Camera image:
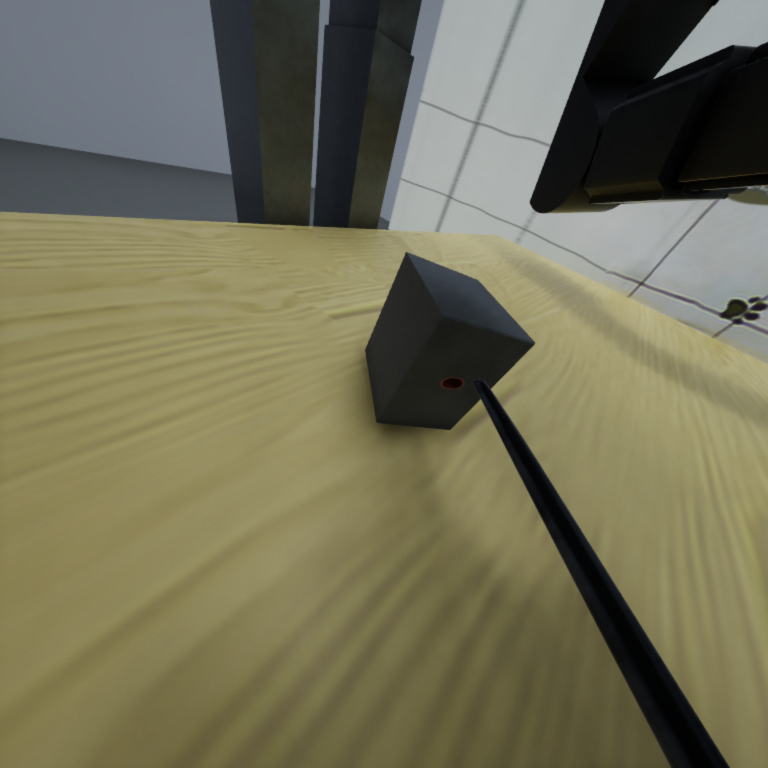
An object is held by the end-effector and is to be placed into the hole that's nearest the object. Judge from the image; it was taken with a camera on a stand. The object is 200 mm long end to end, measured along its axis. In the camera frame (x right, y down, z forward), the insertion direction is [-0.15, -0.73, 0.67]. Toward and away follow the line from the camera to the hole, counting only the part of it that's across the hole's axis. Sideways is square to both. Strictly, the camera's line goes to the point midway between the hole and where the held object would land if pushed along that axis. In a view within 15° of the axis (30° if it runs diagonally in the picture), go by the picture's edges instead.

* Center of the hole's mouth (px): [452, 383]
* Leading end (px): [478, 380]
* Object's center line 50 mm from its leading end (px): [610, 613]
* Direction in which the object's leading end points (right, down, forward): [-0.12, -0.70, 0.71]
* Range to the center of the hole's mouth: 8.3 cm
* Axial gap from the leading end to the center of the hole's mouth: 5.7 mm
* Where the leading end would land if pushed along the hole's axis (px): [470, 367]
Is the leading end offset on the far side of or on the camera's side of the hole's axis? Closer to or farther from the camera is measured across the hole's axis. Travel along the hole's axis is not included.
Camera's side
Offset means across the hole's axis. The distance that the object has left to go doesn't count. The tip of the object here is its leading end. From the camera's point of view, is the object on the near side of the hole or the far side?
The near side.
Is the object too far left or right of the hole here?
right
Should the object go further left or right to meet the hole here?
left
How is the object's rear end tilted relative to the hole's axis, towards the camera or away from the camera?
Towards
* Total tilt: 3°
